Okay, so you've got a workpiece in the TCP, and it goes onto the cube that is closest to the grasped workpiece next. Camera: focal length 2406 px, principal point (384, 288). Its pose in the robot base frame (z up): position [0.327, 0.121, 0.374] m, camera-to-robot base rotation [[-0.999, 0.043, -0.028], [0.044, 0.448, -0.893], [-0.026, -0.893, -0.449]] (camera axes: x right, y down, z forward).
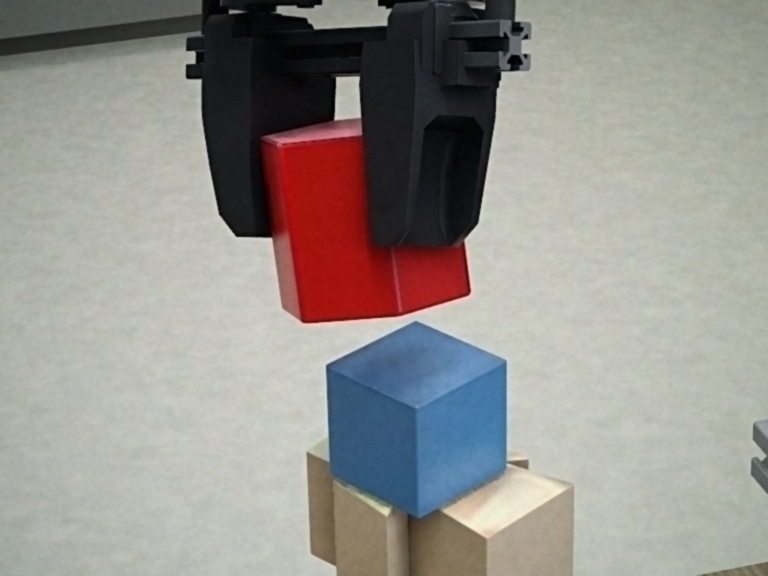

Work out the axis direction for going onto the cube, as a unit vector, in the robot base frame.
[0.00, 0.00, -1.00]
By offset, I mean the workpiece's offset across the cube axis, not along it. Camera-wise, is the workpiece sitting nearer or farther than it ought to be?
nearer
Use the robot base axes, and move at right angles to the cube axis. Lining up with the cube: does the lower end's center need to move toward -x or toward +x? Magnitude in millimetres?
9 mm -x
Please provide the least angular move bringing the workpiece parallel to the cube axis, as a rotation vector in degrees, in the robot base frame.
[-17, -5, 0]
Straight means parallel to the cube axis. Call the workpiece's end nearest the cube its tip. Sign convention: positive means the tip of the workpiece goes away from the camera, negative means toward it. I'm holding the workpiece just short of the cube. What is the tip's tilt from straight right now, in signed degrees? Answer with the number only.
-17
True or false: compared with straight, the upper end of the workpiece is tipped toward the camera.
False
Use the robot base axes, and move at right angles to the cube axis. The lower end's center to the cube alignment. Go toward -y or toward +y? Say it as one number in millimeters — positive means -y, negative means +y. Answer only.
+2
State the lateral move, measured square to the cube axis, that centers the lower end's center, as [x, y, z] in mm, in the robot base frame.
[-9.0, -1.9, 0.0]
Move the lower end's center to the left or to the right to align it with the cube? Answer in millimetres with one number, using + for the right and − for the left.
+9
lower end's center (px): (375, 303)
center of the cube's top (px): (416, 361)
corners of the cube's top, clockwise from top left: (323, 364), (415, 318), (509, 359), (416, 407)
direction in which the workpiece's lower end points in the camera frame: [0.13, 0.98, 0.16]
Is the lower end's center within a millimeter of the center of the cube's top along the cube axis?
no
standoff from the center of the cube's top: 17 mm
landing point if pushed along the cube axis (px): (377, 367)
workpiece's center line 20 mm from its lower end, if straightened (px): (373, 223)
